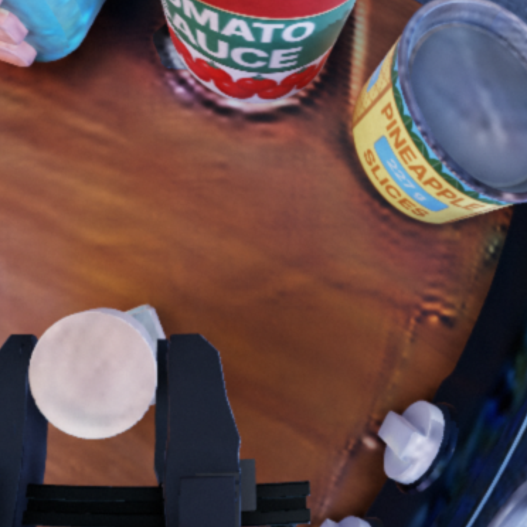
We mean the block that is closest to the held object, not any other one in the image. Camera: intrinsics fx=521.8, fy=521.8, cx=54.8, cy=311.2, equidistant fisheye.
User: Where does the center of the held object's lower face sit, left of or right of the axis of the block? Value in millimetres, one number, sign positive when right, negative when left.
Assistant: -2
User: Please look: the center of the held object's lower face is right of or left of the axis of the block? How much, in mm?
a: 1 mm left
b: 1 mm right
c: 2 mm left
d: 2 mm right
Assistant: c
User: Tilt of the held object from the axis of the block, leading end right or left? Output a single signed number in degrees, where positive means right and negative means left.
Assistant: -6
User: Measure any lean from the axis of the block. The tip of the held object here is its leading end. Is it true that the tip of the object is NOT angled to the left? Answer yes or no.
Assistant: no
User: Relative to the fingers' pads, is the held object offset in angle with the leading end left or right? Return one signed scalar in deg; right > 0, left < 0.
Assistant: 0
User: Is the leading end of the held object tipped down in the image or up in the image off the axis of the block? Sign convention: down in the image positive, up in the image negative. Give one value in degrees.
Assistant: 1
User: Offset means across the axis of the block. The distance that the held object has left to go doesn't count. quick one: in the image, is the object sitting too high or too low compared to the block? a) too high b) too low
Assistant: a
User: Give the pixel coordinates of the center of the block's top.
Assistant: (120, 368)
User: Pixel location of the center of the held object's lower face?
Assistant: (103, 360)
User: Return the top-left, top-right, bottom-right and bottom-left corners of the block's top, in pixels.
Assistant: (59, 341), (149, 306), (182, 394), (92, 425)
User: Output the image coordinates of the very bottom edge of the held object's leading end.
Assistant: (102, 412)
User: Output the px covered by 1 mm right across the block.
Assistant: 3.1
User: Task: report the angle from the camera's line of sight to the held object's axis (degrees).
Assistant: 9
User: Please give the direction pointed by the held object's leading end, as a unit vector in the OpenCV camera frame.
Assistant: [0.18, -0.03, 0.98]
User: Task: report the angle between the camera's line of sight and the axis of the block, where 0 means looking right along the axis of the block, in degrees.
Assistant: 13
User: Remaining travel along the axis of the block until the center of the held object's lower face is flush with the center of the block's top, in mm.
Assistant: Unclear from nearly end-on: about 13 to 30 mm. A side view would help.
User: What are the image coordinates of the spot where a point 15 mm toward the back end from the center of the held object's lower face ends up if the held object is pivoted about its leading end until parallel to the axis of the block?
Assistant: (92, 368)
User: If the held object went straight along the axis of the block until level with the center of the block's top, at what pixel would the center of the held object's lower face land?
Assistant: (114, 352)
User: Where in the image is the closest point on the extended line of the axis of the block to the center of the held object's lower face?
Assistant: (109, 377)
